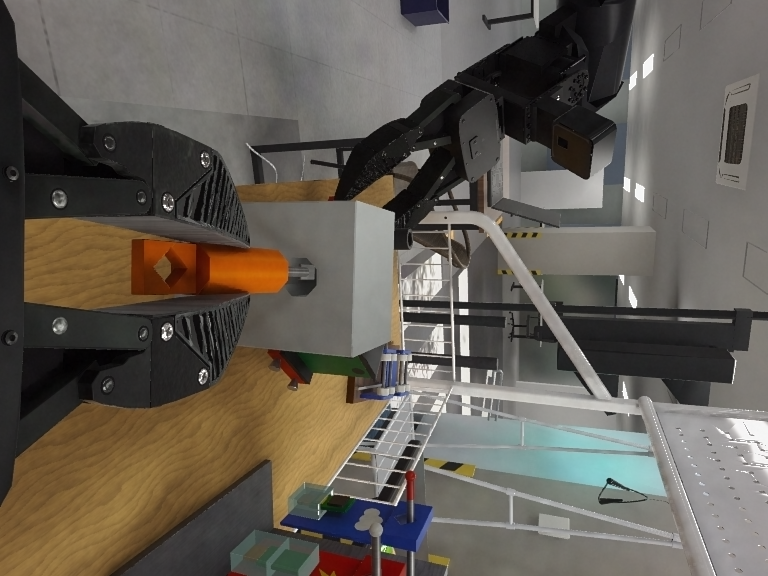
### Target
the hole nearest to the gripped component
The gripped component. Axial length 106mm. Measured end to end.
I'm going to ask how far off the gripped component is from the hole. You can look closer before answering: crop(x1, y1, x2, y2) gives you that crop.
crop(190, 180, 370, 360)
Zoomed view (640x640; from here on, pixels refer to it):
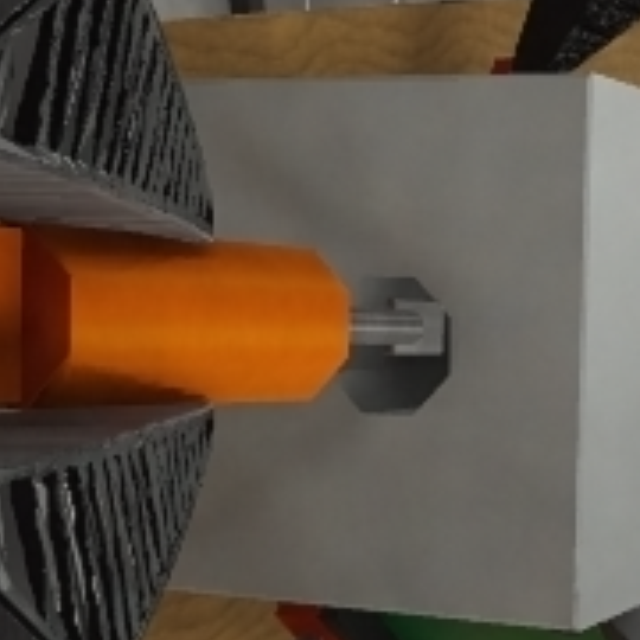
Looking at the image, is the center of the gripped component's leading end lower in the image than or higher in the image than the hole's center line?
higher
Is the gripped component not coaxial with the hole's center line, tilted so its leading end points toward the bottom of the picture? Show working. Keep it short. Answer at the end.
Leading end at (439, 328)
50 mm back along its center line: (216, 321)
If it were straight, that would be at (240, 333)
The difference has a component of 12.5 px toward the top of the picture
At about 8.37 px/mm, that's 12.5 / 8.37 = 1.5 mm
Its tail end leans asin(1.5 / 50) = 2° that way, so its leading end points toward the bottom of the picture
=> yes
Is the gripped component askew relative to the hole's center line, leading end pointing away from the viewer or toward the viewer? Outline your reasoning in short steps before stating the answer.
Leading end at (439, 328)
50 mm back along its center line: (216, 321)
If it were straight, that would be at (240, 333)
The difference has a component of 24.8 px away from the viewer
At about 7.11 px/mm, that's 24.8 / 7.11 = 3.5 mm
Its tail end leans asin(3.5 / 50) = 4° that way, so its leading end points toward the viewer
=> toward
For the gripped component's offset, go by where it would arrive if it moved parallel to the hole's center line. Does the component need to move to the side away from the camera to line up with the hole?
Yes
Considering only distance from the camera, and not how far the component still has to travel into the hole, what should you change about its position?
Move it farther from the camera
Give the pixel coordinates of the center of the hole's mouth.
(387, 345)
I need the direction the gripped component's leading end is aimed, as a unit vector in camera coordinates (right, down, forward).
[0.41, -0.01, 0.91]
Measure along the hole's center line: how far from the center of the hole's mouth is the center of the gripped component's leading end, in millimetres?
5.2 mm
